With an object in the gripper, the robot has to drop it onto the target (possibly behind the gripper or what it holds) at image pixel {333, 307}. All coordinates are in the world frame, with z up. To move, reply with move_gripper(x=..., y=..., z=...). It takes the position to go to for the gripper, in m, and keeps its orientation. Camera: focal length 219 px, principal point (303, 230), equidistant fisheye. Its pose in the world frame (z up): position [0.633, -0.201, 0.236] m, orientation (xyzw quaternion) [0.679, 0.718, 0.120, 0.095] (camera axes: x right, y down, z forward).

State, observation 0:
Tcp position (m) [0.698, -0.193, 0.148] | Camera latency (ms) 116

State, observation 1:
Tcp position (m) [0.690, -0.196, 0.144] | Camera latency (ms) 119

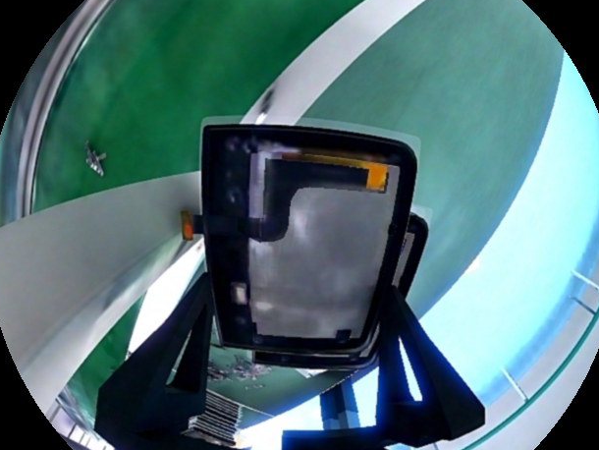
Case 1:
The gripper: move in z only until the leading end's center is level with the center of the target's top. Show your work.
Now at [0.690, -0.196, 0.144]
Move by [0.000, 0.000, -0.005]
x: 0.690 + 0.000 = 0.690
y: -0.196 + 0.000 = -0.196
z: 0.144 - 0.005 = 0.139
Answer: move_gripper(x=0.690, y=-0.196, z=0.139)
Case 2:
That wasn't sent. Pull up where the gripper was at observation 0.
[0.698, -0.193, 0.148]
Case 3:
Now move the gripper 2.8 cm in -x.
move_gripper(x=0.662, y=-0.196, z=0.144)
